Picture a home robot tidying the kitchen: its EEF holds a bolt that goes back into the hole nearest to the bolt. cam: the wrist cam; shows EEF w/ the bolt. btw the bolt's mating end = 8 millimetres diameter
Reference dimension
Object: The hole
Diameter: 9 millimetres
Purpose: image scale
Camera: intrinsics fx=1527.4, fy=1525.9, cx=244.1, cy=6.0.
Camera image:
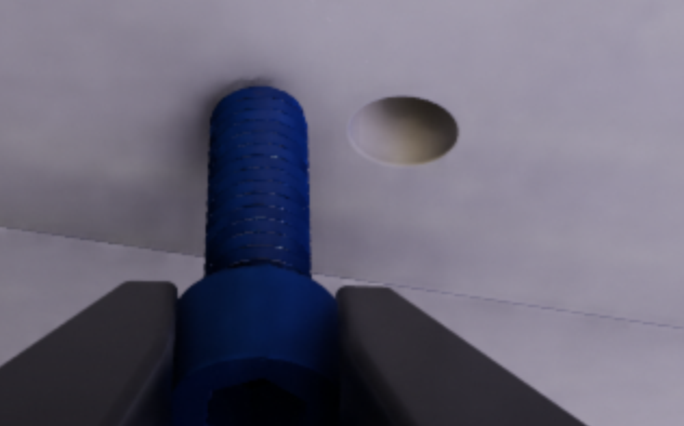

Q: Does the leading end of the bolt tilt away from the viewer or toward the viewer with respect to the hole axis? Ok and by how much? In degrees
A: 5 degrees away

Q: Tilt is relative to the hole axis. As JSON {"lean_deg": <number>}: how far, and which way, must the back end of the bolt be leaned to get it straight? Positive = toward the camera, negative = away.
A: {"lean_deg": -5}

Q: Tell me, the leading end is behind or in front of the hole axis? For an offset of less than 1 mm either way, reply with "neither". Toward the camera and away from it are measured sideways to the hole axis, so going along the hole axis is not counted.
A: in front

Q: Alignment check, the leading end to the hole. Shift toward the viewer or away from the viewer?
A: away
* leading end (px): (259, 121)
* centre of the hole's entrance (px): (403, 132)
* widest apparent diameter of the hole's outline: 107 px
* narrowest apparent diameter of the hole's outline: 68 px
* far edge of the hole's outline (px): (399, 166)
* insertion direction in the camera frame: [0.08, -0.71, 0.69]
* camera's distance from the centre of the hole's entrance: 13.0 cm
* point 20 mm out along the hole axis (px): (400, 337)
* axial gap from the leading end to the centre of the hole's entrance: 1.9 mm
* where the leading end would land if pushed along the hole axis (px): (260, 103)
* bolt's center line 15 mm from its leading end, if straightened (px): (243, 272)
